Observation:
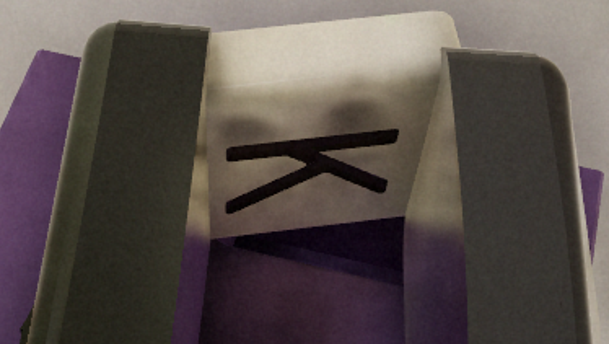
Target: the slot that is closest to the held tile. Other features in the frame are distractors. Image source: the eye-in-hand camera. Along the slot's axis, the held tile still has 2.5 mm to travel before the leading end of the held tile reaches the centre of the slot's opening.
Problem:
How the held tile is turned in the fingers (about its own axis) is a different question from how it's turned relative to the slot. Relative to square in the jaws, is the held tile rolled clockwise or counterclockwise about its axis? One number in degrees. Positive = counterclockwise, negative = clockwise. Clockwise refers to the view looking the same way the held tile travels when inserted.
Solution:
12
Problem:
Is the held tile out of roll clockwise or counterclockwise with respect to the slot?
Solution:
counterclockwise
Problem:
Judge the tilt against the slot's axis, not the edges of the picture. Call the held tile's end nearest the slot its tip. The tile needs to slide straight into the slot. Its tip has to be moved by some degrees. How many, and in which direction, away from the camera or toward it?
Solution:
3 degrees, toward the camera.
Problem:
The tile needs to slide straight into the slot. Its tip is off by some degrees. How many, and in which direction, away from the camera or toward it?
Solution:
3 degrees, away from the camera.
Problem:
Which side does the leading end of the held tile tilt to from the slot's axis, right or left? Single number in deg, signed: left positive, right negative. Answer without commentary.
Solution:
1
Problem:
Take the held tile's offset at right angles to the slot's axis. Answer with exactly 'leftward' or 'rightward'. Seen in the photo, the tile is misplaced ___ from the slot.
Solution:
leftward
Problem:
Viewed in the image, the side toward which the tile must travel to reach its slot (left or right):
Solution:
Right
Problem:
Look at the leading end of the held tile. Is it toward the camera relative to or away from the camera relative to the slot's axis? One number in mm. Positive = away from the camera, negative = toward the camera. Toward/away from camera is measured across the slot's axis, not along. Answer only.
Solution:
0
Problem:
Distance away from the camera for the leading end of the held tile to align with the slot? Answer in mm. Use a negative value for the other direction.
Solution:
0
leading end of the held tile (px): (295, 205)
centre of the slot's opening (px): (366, 230)
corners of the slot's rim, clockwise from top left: (235, 156), (522, 221), (507, 310), (207, 240)
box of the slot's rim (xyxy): [207, 156, 522, 310]
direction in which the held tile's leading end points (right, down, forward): [-0.04, 0.54, 0.84]
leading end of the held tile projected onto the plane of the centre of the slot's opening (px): (294, 222)
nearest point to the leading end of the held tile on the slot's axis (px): (368, 213)
